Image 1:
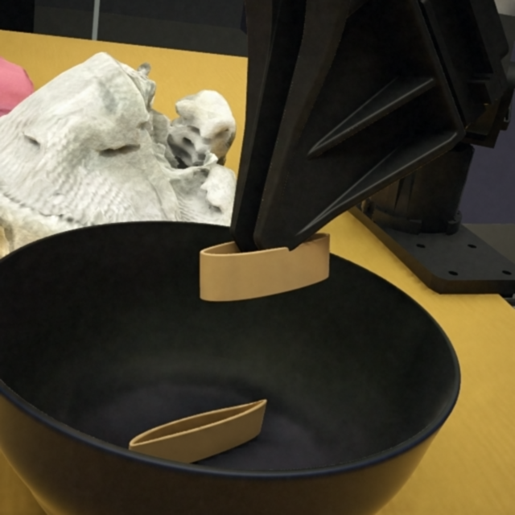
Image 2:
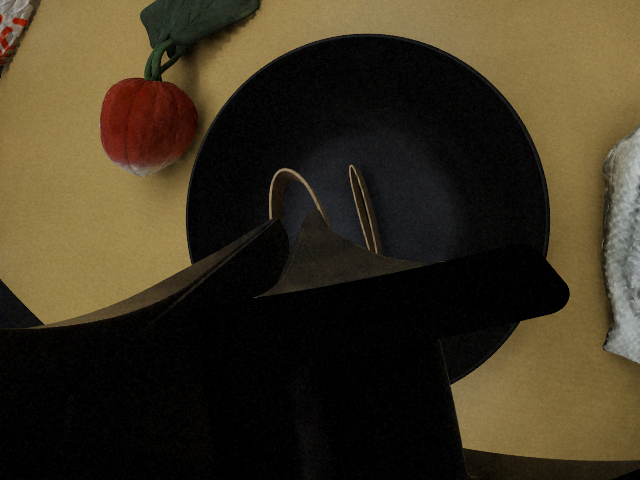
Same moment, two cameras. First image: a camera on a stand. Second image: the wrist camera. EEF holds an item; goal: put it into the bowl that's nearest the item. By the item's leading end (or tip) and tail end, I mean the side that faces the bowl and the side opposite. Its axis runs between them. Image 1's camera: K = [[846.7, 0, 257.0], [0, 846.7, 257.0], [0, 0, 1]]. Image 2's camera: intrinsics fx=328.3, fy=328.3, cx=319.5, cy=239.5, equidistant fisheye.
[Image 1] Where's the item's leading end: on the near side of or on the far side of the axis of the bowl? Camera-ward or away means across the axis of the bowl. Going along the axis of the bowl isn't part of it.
Near side
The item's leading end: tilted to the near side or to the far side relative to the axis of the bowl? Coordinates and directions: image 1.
Near side
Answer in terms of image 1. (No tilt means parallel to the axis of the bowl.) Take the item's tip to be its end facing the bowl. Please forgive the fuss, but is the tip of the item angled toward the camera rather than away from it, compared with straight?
Yes
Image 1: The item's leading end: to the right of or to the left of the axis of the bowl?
Right
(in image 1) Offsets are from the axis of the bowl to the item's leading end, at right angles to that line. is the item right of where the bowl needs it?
yes
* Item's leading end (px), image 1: [265, 287]
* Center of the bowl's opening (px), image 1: [219, 315]
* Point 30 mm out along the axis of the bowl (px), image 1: [232, 237]
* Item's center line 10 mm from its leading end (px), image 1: [266, 259]
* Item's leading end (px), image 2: [309, 244]
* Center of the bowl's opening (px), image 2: [342, 215]
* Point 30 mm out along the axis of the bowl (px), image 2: [318, 212]
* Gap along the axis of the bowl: 15 mm
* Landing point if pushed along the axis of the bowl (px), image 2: [322, 242]
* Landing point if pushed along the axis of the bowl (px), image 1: [258, 326]
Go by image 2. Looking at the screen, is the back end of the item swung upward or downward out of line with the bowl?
upward
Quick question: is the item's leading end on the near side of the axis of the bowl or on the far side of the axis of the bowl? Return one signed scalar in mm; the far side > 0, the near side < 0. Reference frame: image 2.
9
